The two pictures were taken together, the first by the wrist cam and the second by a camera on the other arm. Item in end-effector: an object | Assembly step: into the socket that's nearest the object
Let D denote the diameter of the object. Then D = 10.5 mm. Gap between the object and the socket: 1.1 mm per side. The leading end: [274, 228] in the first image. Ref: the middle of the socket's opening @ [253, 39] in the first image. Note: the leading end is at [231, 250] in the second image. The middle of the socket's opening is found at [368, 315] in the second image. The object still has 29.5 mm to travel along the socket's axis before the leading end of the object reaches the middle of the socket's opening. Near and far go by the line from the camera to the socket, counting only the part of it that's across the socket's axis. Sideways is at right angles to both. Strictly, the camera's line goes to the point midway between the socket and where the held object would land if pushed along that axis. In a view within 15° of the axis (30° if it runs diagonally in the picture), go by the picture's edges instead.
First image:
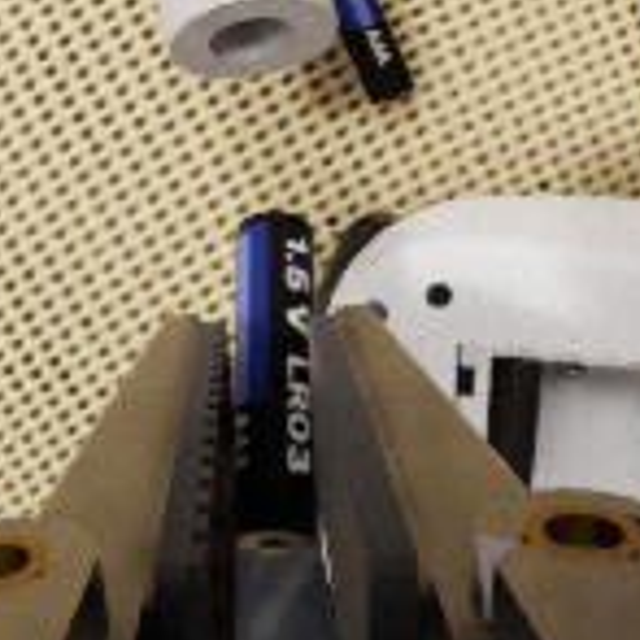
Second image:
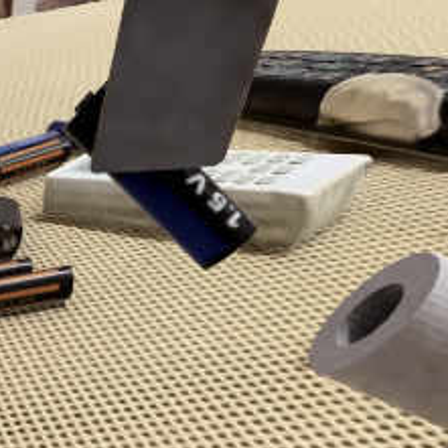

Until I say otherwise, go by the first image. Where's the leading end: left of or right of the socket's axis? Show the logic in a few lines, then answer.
Leading end at [274, 228], socket at [253, 39]
Gap along the axis ≈ 29.5 mm
Pushed straight in, it lands at [237, 41]
Its miss has a component of 15.9 px left
Scale that way ≈ 7.04 px/mm
Offset = 15.9 / 7.04 = 2.3 mm
So: Left
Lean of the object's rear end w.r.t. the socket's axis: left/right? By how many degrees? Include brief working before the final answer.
Leading end at [274, 228]
30 mm back along its center line: [274, 436]
If it were straight, that would be at [316, 445]
The difference has a component of 37.5 px left
At about 7.93 px/mm, that's 37.5 / 7.93 = 4.7 mm
Its rear end leans asin(4.7 / 30) = 9° that way, so its leading end points right
So: 9 degrees left
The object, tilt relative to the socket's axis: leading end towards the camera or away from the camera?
Away
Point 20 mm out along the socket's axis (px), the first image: [278, 162]
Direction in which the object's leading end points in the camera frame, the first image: [0.00, -0.97, 0.23]
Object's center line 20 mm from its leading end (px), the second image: [164, 182]
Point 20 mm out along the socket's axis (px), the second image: [274, 275]
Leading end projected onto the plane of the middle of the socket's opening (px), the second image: [368, 307]
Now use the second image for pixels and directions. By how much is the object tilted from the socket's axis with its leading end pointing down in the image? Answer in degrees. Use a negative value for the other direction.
17
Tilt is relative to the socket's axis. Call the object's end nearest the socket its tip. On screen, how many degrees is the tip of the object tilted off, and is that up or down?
17°, down
